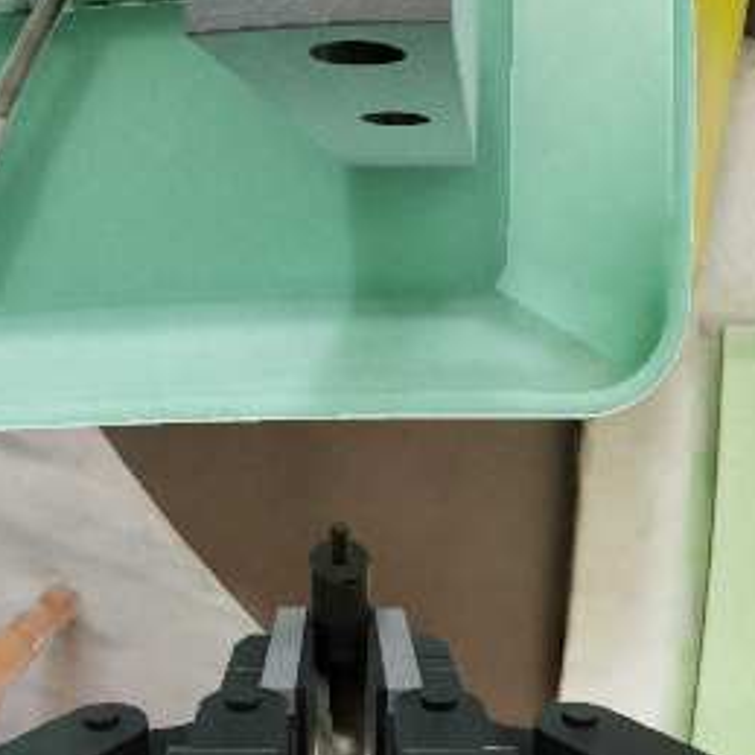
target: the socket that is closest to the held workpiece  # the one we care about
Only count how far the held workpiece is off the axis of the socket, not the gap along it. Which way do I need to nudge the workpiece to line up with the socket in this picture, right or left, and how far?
Right, 1.7 mm
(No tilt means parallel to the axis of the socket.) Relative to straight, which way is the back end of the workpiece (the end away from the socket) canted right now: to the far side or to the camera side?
Far side
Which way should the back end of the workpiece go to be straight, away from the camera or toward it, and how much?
Toward the camera, 27 degrees.
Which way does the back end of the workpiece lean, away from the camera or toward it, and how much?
Away from the camera, 27 degrees.
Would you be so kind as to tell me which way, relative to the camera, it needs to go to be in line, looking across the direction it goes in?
Toward the camera
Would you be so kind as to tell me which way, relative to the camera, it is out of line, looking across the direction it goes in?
Away from the camera
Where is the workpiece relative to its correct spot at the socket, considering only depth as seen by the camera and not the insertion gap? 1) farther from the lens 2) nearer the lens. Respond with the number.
1
